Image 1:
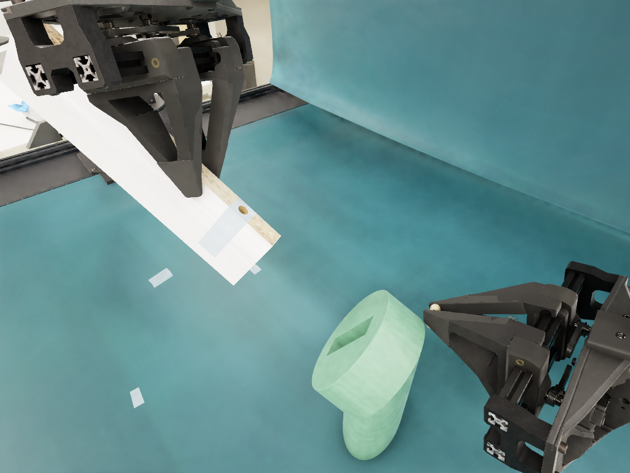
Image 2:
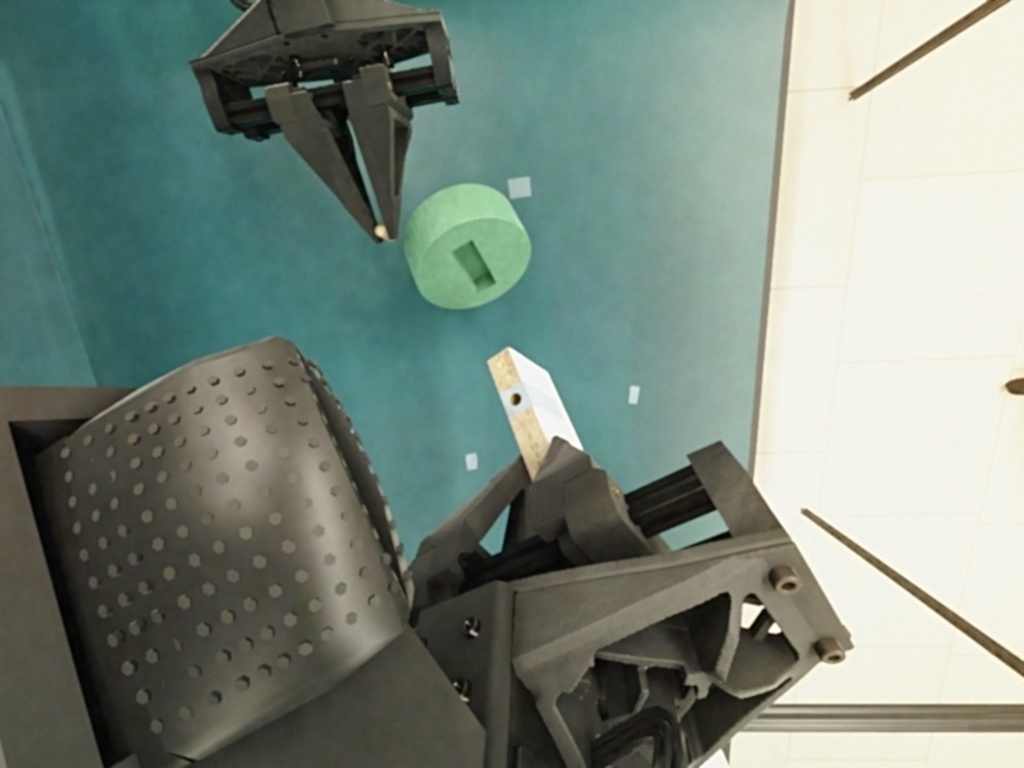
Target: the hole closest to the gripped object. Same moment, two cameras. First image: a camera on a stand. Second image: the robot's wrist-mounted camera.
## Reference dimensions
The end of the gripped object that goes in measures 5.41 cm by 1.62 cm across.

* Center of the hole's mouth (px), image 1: (348, 336)
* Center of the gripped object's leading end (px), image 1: (256, 261)
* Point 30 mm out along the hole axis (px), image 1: (319, 313)
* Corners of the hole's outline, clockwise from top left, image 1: (334, 339), (373, 315), (365, 334), (326, 356)
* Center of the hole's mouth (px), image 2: (475, 268)
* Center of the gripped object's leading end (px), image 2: (519, 367)
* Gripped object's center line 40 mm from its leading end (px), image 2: (541, 419)
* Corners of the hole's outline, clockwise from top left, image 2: (449, 251), (472, 239), (497, 283), (478, 293)
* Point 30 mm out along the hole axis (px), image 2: (488, 298)
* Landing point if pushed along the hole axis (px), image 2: (474, 267)
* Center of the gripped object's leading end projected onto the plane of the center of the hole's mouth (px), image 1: (350, 335)
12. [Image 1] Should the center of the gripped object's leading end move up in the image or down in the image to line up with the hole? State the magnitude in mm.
Down, 1.1 mm
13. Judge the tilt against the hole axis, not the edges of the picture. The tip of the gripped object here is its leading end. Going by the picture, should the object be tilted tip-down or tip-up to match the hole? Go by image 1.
tip-up
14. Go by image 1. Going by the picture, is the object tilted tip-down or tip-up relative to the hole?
tip-down
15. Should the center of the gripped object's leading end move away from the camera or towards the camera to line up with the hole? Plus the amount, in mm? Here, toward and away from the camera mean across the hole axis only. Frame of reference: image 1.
Away, 1.3 mm
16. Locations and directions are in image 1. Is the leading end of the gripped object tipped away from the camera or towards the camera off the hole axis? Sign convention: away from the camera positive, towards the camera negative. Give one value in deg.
3.2
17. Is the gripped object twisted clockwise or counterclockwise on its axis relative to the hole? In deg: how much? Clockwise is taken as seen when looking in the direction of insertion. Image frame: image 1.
Counterclockwise, 13.7 degrees
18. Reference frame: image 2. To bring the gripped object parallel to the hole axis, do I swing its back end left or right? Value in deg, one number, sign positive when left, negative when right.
-1.3
